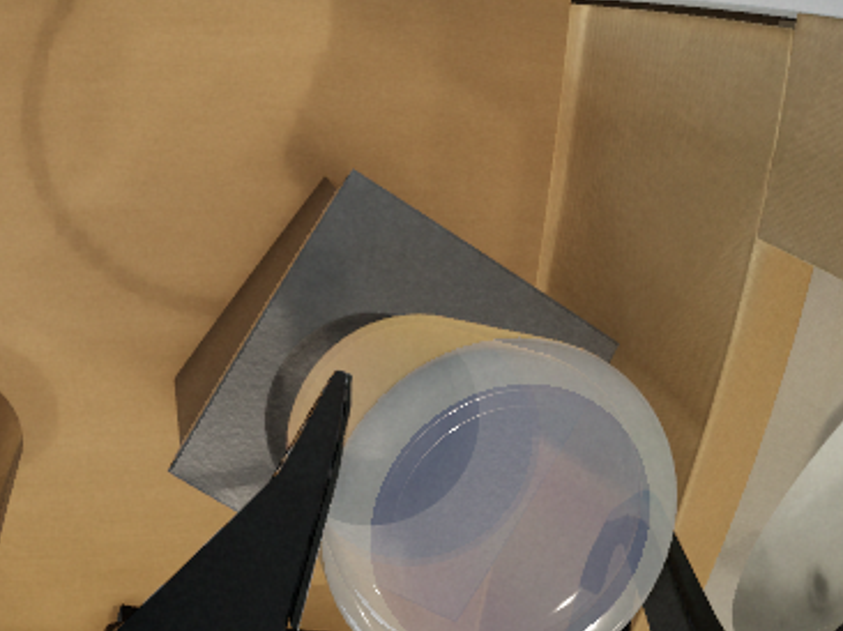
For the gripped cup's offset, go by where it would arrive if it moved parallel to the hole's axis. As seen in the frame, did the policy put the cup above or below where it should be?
Above
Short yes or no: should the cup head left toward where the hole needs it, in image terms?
Yes
